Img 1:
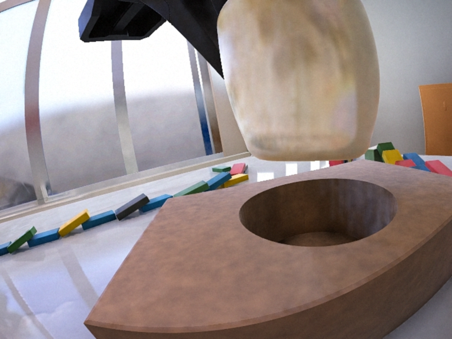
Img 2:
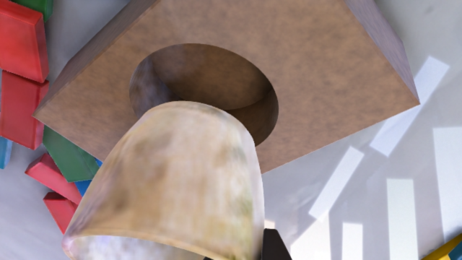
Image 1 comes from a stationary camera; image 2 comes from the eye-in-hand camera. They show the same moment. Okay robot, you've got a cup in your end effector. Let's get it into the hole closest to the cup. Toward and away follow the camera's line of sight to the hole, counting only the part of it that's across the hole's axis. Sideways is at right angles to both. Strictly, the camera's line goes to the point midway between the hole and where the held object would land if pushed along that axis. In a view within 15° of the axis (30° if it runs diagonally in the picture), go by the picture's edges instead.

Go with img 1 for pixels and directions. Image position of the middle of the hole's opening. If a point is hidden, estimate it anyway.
(318, 200)
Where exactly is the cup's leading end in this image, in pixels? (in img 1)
(308, 159)
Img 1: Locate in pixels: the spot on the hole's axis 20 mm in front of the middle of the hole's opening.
(313, 145)
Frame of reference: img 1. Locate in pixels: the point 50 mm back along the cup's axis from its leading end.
(293, 27)
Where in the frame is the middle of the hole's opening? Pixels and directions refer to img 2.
(203, 107)
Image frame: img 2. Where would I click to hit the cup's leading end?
(199, 131)
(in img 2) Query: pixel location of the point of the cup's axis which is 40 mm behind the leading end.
(169, 239)
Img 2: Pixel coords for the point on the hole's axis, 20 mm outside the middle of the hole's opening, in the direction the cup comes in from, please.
(193, 145)
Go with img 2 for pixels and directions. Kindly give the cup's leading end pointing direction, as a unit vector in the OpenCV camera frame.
[0.18, -0.80, 0.57]
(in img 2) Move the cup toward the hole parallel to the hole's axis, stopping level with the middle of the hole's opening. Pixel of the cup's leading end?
(206, 102)
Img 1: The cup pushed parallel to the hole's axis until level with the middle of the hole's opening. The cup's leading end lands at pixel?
(312, 203)
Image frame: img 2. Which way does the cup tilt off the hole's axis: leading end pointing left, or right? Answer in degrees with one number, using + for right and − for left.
1
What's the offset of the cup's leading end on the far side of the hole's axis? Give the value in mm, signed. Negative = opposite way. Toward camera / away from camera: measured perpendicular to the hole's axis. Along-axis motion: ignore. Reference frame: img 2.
-3.1
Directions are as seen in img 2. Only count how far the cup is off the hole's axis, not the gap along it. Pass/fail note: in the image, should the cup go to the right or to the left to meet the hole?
To the left
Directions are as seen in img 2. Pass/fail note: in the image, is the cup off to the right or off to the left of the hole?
Off to the right
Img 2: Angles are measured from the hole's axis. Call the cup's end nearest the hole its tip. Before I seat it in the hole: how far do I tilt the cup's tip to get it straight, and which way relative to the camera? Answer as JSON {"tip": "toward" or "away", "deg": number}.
{"tip": "away", "deg": 9}
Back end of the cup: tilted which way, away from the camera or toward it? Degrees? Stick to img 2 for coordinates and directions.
Away from the camera, 9°
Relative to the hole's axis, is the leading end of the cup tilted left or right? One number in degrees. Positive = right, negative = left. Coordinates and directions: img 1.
-5
